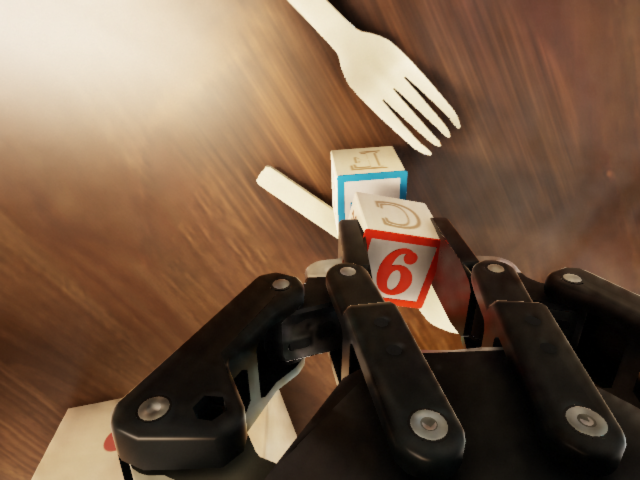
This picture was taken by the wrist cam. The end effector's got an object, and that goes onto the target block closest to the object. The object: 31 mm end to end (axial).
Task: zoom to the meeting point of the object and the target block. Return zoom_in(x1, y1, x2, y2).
zoom_in(290, 140, 480, 330)
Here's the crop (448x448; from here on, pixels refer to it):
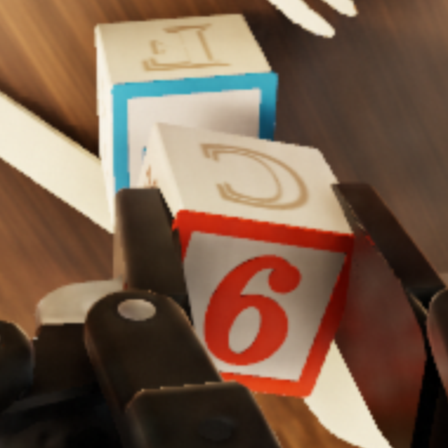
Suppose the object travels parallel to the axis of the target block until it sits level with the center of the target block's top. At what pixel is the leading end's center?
(205, 182)
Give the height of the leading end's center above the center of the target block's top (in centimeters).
1.05
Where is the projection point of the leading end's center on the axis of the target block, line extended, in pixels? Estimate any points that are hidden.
(201, 180)
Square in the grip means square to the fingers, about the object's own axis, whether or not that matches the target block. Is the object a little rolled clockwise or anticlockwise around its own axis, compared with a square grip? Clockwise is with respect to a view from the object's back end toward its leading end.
clockwise
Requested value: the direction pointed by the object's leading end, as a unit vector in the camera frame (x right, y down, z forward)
[-0.03, -0.50, 0.86]
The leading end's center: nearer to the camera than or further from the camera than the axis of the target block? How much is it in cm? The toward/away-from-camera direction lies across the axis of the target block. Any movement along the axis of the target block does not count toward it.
0.64 cm further
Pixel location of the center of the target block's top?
(192, 153)
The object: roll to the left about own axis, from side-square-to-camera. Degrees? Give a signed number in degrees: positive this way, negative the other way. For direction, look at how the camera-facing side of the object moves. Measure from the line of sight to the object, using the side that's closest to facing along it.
-29
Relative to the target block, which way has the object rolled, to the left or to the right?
right
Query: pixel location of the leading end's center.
(214, 210)
